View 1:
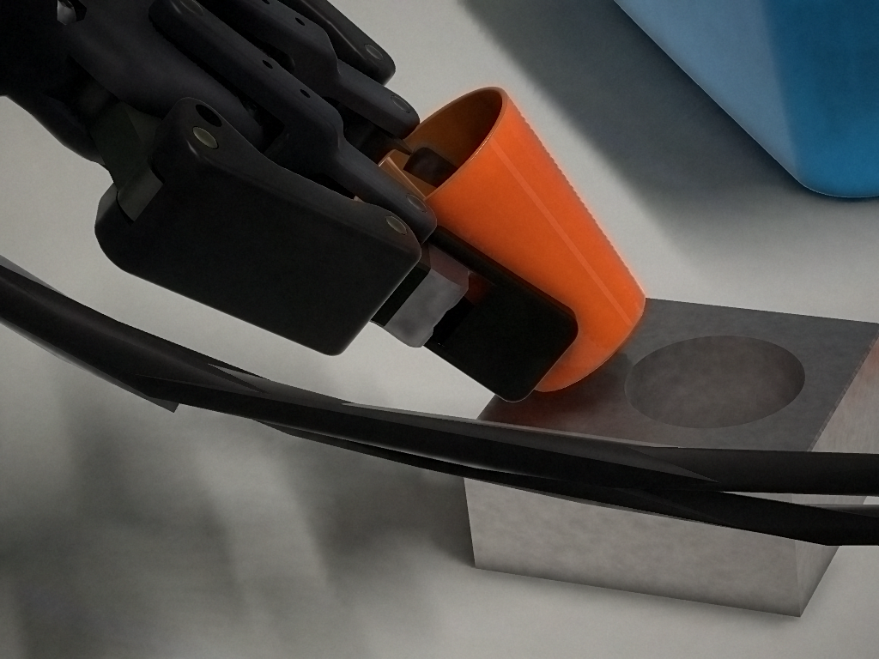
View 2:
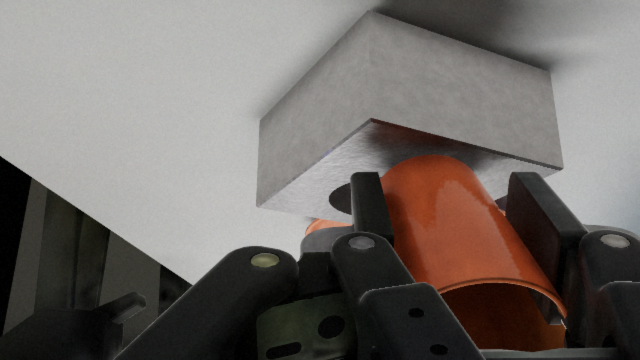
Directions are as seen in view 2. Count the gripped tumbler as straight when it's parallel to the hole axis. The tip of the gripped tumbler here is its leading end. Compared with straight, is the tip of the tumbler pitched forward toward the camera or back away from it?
The tip is pitched back away from the camera.
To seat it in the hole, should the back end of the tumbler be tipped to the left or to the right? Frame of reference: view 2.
left
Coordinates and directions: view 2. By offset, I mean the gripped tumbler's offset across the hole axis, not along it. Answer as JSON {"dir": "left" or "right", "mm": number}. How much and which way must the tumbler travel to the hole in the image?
{"dir": "left", "mm": 10.7}
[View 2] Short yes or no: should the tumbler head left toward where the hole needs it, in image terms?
Yes
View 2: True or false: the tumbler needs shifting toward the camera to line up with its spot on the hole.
False
